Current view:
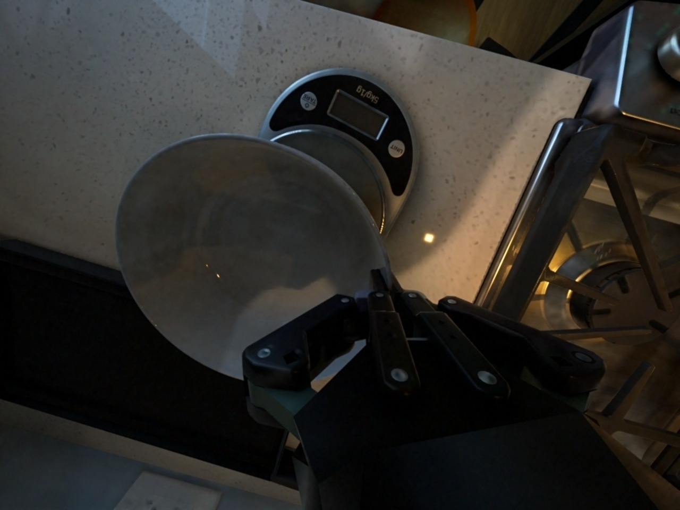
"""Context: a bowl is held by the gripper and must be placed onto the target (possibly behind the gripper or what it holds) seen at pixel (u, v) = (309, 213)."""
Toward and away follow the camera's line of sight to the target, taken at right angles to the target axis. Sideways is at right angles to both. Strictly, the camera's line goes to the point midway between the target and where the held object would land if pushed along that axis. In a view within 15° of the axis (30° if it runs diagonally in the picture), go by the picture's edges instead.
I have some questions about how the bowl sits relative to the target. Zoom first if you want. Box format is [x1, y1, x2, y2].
[160, 120, 490, 450]
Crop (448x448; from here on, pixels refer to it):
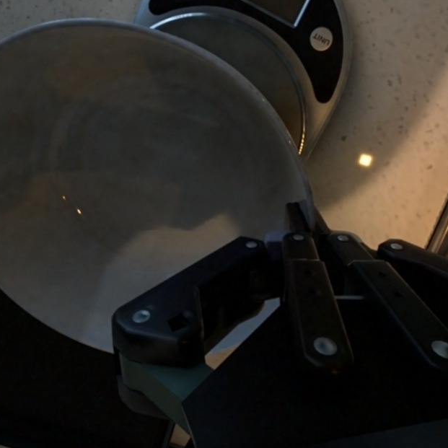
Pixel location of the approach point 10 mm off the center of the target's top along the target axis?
[199, 127]
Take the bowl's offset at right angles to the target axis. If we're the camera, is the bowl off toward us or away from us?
away from us
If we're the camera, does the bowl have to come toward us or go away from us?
toward us
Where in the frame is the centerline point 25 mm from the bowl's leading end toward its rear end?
[155, 190]
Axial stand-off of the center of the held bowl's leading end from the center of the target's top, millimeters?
Unclear from nearly end-on: roughly 0 to 21 mm. A side view would settle it.
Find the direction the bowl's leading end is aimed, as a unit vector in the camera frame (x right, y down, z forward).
[0.10, -0.41, 0.91]
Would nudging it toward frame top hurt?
No
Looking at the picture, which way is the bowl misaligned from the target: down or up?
Down
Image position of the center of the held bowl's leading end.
[169, 174]
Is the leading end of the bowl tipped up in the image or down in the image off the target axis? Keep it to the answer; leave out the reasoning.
up
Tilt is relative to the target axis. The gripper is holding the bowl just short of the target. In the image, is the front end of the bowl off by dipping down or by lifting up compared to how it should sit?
up
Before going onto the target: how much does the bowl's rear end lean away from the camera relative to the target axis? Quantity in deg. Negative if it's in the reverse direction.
7
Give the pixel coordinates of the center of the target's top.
[202, 126]
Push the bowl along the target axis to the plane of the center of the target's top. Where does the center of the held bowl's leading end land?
[176, 168]
